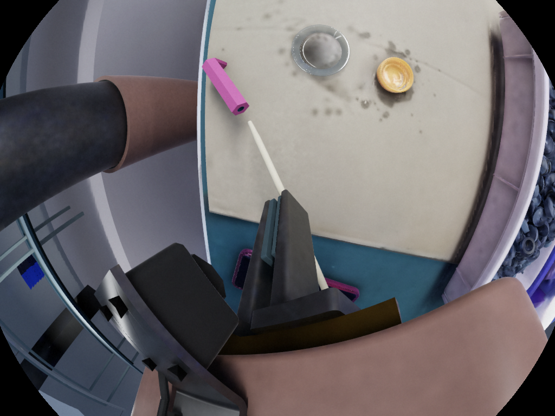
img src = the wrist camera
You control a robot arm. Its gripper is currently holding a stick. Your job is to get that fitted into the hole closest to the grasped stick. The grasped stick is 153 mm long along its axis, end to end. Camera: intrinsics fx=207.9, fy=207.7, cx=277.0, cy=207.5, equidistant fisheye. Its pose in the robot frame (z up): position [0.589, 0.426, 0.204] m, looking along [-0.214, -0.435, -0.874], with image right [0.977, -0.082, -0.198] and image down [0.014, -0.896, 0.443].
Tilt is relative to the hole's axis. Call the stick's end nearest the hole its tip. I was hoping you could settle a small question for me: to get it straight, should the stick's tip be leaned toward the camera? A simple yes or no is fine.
Yes
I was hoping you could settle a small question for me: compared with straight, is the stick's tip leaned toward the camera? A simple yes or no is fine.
No
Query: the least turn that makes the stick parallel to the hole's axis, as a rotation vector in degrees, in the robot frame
[14, 10, 1]
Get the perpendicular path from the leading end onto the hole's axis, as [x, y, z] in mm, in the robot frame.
[-0.2, -0.7, -1.5]
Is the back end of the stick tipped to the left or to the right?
left
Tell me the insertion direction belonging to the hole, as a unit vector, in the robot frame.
[-0.53, 0.80, -0.28]
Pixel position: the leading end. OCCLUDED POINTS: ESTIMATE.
(249, 121)
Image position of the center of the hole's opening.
(240, 109)
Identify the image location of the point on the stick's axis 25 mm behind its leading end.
(260, 146)
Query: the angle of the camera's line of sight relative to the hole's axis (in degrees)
61.3
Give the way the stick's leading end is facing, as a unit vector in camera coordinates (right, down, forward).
[-0.38, -0.89, 0.26]
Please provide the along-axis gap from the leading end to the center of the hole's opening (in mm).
14
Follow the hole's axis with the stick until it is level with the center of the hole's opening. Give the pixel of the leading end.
(240, 108)
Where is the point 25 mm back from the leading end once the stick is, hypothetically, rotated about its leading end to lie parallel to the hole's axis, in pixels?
(266, 147)
